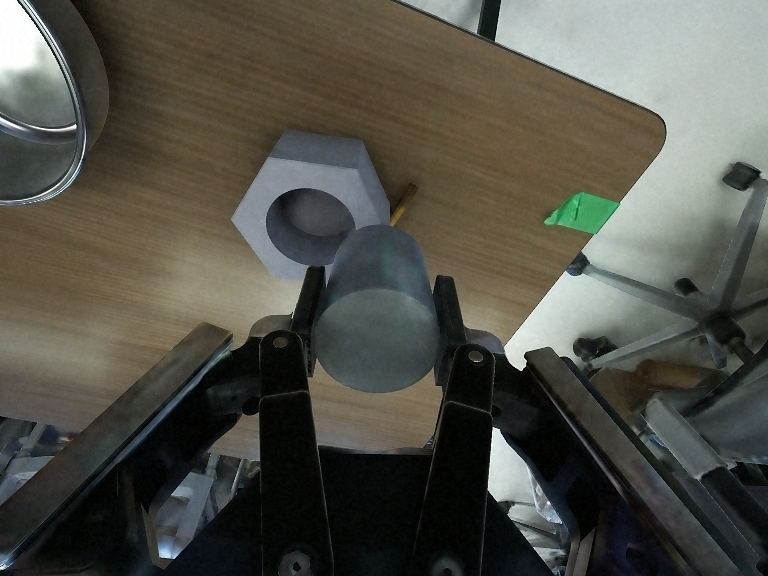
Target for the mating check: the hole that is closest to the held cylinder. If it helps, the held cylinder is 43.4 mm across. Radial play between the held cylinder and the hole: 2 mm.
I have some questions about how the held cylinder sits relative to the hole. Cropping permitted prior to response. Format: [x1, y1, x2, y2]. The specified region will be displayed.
[250, 90, 630, 470]
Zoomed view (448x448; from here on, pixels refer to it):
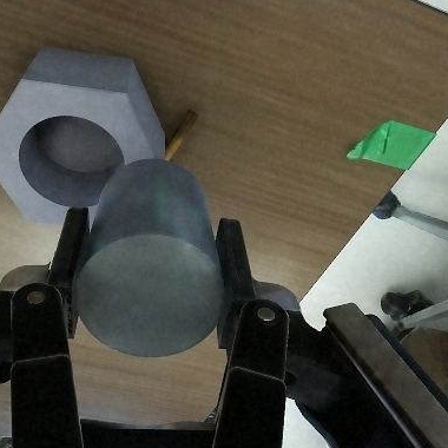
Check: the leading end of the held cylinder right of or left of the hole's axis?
Right
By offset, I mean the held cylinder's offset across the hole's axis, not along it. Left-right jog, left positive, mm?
37 mm
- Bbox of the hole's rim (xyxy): [18, 115, 124, 207]
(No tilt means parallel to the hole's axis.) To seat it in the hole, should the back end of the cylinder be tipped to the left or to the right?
right
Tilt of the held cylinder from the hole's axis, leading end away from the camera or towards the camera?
Away
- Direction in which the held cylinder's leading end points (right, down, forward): [0.00, -0.47, 0.88]
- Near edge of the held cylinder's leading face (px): [164, 159]
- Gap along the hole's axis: 29 mm
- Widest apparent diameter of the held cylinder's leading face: 107 px
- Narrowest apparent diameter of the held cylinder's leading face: 97 px
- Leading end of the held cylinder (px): [153, 209]
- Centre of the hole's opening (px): [72, 164]
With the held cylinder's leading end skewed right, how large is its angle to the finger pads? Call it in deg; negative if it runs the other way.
0
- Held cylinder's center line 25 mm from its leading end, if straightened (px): [151, 250]
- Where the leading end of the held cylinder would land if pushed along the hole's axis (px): [154, 171]
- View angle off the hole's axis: 33°
